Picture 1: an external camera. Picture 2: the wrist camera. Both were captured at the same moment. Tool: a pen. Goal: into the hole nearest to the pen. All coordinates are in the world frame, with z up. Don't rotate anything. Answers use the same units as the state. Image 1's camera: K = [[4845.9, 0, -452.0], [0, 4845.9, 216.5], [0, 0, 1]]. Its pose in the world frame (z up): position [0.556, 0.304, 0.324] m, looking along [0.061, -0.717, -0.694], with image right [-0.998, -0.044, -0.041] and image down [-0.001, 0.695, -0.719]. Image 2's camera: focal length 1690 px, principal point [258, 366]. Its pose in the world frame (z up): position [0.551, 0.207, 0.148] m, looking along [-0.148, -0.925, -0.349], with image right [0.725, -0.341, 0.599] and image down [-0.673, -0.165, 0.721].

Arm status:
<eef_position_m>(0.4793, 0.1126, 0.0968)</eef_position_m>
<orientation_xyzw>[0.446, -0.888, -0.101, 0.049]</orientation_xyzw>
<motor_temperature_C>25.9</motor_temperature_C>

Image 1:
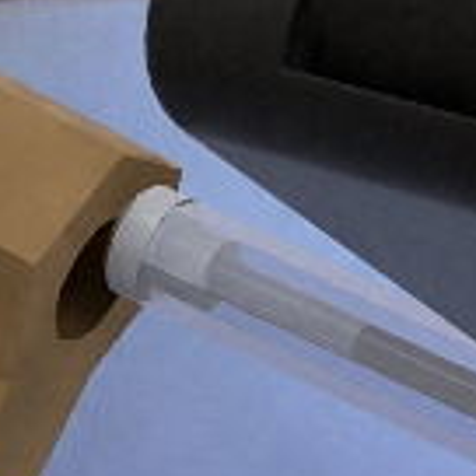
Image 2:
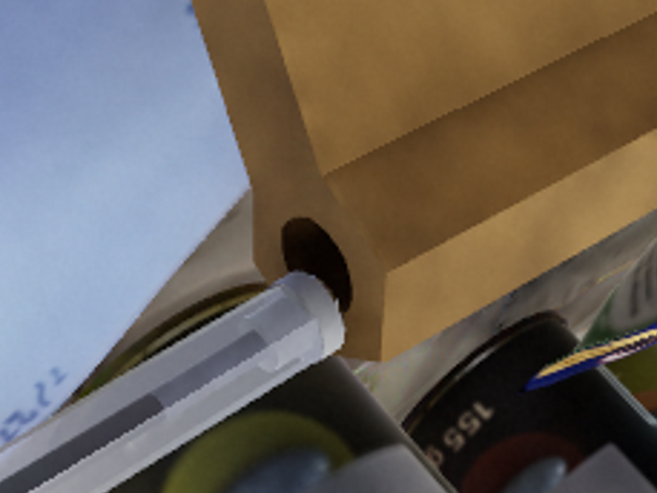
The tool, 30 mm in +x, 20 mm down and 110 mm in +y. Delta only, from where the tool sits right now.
(0.0300, 0.1100, -0.0200)

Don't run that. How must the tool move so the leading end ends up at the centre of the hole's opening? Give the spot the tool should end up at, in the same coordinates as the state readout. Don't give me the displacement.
(0.4815, 0.1144, 0.0945)
